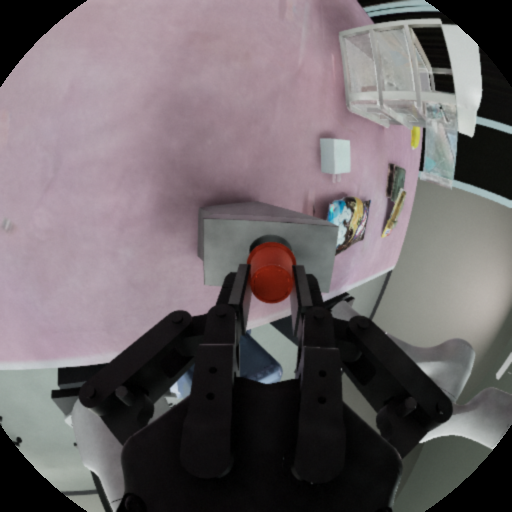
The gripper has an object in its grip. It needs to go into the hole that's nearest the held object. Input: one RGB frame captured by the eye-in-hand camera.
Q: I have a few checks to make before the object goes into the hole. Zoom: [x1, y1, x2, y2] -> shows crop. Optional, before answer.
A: [210, 210, 310, 310]
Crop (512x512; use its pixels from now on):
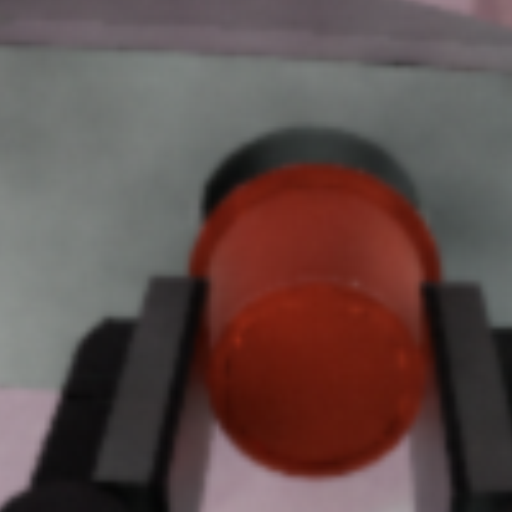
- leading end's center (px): (314, 284)
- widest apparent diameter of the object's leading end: 252 px
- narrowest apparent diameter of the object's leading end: 235 px
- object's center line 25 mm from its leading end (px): (315, 371)
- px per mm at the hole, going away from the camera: 7.0
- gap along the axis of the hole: 15.9 mm
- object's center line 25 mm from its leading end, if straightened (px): (316, 365)
